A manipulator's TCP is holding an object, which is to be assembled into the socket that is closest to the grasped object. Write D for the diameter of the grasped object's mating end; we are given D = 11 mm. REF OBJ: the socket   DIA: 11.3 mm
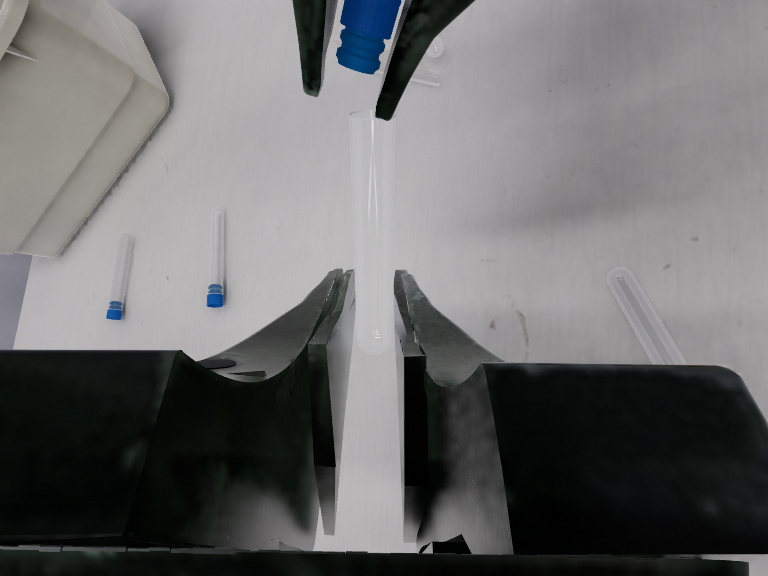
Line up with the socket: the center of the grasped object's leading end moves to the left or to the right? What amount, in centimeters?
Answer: Right, 0.39 cm

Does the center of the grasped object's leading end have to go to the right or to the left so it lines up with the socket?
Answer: Right

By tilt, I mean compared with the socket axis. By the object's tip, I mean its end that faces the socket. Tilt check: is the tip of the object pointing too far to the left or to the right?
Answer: left

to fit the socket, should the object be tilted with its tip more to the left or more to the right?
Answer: right

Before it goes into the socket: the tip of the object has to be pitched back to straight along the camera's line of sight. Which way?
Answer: Toward the lens

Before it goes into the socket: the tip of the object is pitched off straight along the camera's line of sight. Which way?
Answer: Away from the lens
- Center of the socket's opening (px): (372, 114)
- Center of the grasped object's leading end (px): (356, 68)
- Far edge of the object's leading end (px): (356, 65)
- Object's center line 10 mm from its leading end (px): (367, 23)
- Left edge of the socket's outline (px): (350, 114)
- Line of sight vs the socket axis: 80°
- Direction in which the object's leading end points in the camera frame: [-0.29, 0.81, 0.51]
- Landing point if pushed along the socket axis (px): (357, 113)
